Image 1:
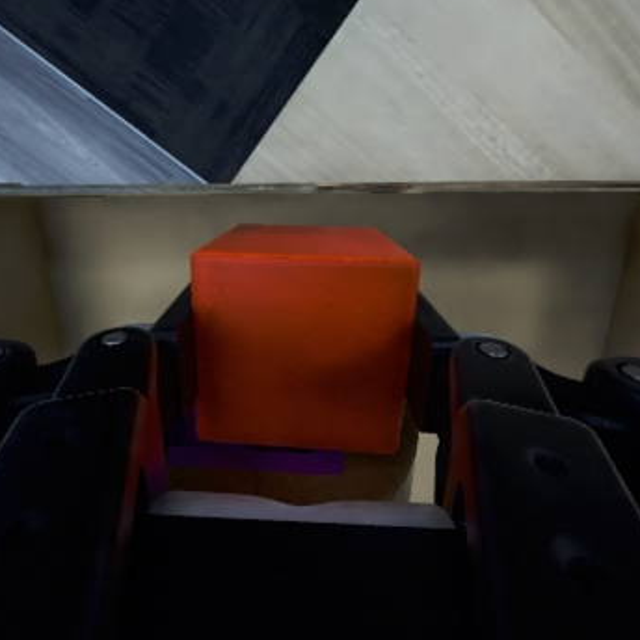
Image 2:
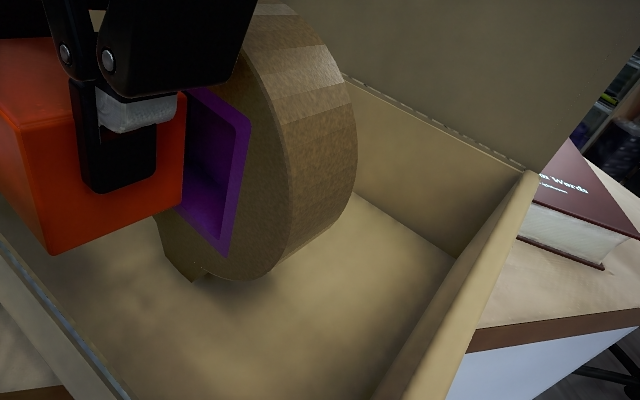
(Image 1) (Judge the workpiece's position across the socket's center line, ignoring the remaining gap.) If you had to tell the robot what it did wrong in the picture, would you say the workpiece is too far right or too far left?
I'd say it's too far right.
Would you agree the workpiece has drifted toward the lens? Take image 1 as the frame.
Yes
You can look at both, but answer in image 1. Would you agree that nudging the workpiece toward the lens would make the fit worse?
Yes
